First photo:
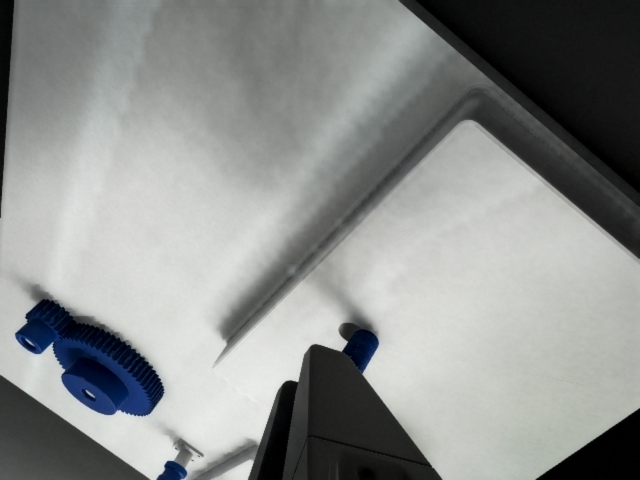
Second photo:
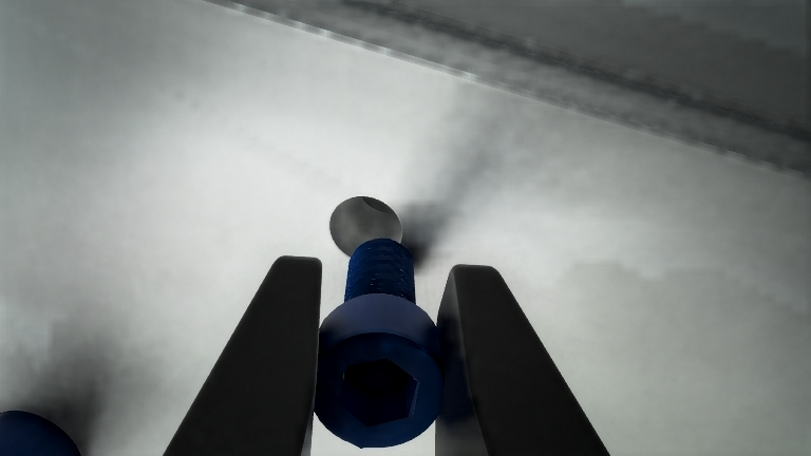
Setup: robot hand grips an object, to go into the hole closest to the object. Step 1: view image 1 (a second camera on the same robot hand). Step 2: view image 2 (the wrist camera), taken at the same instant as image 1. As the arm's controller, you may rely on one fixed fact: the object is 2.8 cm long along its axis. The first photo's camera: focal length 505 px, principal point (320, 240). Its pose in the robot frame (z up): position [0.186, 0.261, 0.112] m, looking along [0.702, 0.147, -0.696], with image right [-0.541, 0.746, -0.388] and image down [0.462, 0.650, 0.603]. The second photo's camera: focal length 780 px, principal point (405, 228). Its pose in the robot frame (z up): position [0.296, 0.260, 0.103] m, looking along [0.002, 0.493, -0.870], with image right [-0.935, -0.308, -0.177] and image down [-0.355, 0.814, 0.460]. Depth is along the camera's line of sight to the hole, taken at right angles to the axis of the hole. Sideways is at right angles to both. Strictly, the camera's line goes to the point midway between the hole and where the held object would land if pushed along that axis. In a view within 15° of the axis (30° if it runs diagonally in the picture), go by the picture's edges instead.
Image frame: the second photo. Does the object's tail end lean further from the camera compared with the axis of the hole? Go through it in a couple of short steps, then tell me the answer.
Leading end at (381, 266)
20 mm back along its center line: (378, 347)
If it were straight, that would be at (341, 364)
The difference has a component of 27.6 px nearer to the camera
At about 7.74 px/mm, that's 27.6 / 7.74 = 3.6 mm
Its tail end leans asin(3.6 / 20) = 10° that way, so its leading end points further from the camera
=> no
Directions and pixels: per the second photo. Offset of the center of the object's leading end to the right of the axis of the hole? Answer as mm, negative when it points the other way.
3.6
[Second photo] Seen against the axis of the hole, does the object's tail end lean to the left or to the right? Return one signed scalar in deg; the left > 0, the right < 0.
-8
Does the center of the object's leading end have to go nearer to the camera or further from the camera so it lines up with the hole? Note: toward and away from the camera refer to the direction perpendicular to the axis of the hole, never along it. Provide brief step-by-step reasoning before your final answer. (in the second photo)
The second photo: leading end at (381, 266), hole at (365, 230)
The first photo: leading end at (365, 340), hole at (352, 333)
Let g be the gap along the axis, d the offset away from the second photo's camera, and s the offset to the right in the second photo
s ≈ 3.6 mm
In the second photo it looks 3.2 mm out along the axis: 0.51 g + 0.86 d - 0.03 s = 3.2
In the first photo it looks -0.1 mm out along the axis: 0.8 g + 0.26 d - 0.54 s = -0.1
Solving: g = 1.3 mm, d = 3.1 mm
=> nearer
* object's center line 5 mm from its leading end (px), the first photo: (359, 349)
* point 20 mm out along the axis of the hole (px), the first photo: (327, 387)
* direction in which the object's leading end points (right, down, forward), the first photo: [0.43, -0.41, 0.81]
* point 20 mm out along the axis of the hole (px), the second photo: (321, 321)
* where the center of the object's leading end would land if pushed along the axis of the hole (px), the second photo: (383, 261)
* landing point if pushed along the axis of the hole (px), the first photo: (367, 337)
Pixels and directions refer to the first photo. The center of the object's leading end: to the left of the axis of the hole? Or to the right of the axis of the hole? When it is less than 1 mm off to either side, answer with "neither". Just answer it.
right
